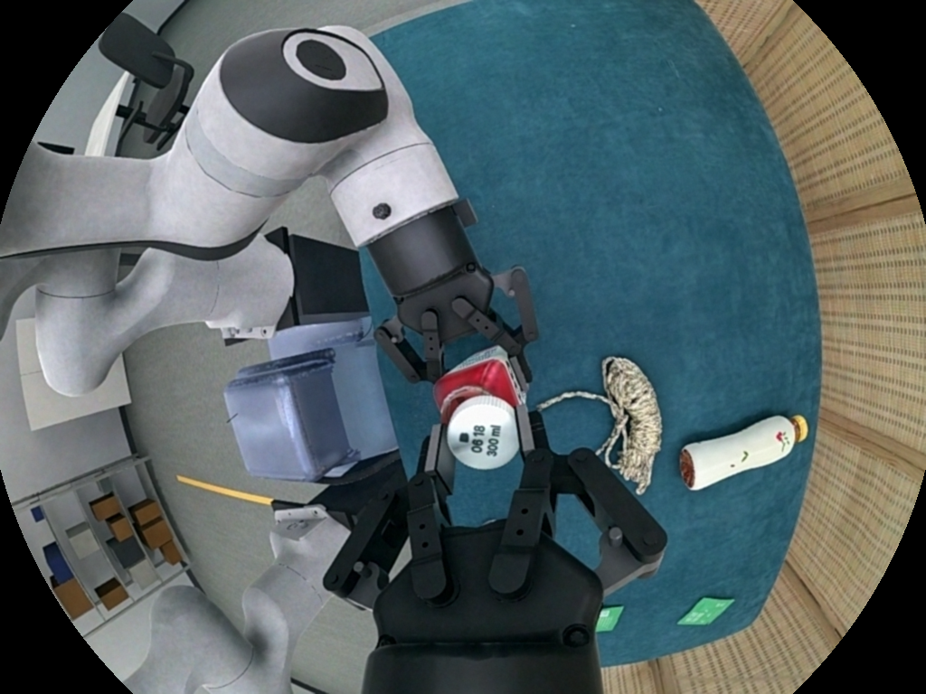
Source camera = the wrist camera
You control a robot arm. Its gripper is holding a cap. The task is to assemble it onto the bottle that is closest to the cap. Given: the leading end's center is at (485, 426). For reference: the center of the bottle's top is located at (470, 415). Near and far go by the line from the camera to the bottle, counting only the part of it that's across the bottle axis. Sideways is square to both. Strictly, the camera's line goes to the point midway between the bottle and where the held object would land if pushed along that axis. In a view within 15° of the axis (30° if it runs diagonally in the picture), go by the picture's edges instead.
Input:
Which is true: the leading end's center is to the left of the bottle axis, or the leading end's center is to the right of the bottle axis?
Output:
Right
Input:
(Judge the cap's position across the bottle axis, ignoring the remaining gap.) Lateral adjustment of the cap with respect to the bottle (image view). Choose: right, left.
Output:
Left
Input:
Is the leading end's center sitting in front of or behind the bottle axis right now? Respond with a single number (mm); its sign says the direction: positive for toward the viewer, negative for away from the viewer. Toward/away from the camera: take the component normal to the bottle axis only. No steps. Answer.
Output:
10.6
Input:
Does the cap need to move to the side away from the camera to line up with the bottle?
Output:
Yes
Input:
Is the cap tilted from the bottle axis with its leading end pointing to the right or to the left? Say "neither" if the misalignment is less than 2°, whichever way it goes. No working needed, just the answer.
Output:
Left
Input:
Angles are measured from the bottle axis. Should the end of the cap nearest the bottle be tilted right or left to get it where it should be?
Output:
right
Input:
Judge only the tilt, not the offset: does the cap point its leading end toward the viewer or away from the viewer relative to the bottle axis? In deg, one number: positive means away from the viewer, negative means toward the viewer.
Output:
-2
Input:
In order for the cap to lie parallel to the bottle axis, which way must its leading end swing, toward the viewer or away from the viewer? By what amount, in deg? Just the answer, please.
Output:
2° away
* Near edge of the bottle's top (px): (485, 389)
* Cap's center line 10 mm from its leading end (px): (484, 433)
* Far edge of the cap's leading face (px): (471, 450)
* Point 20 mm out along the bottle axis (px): (464, 425)
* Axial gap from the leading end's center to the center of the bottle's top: 29.2 mm
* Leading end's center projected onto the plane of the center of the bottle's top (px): (492, 411)
